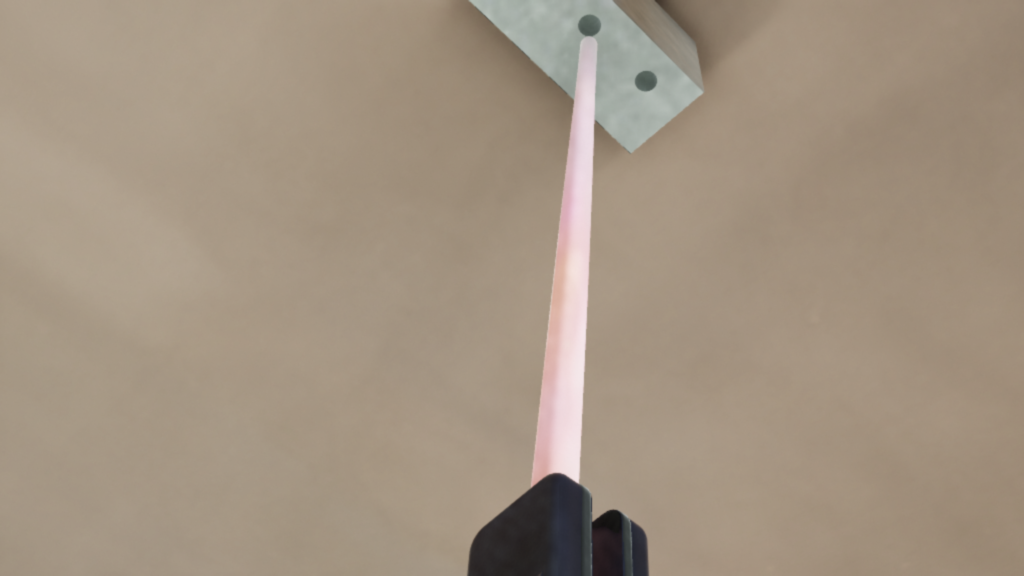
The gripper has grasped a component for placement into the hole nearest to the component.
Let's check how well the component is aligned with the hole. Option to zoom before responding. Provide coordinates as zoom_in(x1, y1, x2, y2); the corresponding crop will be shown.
zoom_in(550, 0, 650, 100)
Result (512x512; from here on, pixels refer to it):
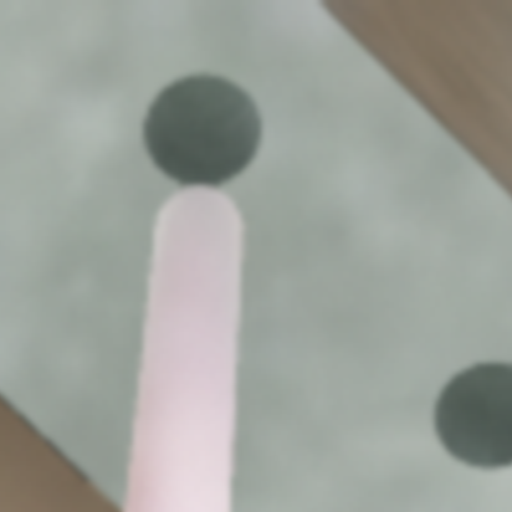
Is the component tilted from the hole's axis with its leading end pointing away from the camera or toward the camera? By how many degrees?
1° toward
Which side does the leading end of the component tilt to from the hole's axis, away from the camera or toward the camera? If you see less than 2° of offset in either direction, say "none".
none
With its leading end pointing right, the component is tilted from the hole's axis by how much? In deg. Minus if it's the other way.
+1
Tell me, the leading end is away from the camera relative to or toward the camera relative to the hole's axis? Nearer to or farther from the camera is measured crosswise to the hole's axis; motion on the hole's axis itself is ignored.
Toward
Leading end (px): (200, 215)
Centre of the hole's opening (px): (202, 130)
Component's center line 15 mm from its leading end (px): (191, 329)
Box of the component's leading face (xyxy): [159, 176, 241, 253]
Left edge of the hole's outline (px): (143, 130)
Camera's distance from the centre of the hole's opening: 35.8 cm
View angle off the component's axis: 24°
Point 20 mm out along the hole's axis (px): (200, 261)
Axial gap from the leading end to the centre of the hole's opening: 0.0242 m
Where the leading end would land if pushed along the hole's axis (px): (203, 58)
